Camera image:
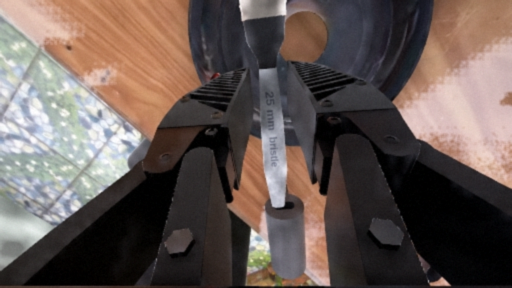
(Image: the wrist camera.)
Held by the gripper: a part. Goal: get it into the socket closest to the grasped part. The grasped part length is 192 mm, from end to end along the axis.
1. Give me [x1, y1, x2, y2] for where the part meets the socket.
[220, 130, 320, 230]
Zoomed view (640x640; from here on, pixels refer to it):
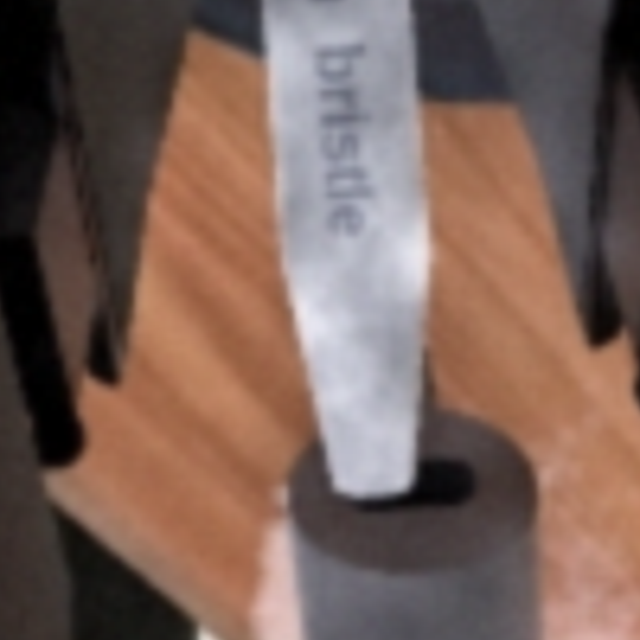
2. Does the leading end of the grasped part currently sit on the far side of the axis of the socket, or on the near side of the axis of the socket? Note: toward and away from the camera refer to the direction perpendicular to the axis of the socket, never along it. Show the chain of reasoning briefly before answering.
Leading end at (372, 476), socket at (409, 483)
Gap along the axis ≈ 7.3 mm
Pushed straight in, it lands at (377, 527)
Its miss has a component of 41.9 px to the near side
Scale that way ≈ 5.86 px/mm
Offset = 41.9 / 5.86 = 7.2 mm
So: near side
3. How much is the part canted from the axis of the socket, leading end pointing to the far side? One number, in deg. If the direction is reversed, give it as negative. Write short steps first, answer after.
Leading end at (372, 476)
50 mm back along its center line: (342, 79)
If it were straight, that would be at (334, 73)
The difference has a component of 6.4 px to the near side
At about 4.03 px/mm, that's 6.4 / 4.03 = 1.6 mm
Its rear end leans asin(1.6 / 50) = 2° that way, so its leading end points to the far side
So: 2
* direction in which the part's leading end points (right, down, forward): [0.11, 0.90, 0.43]
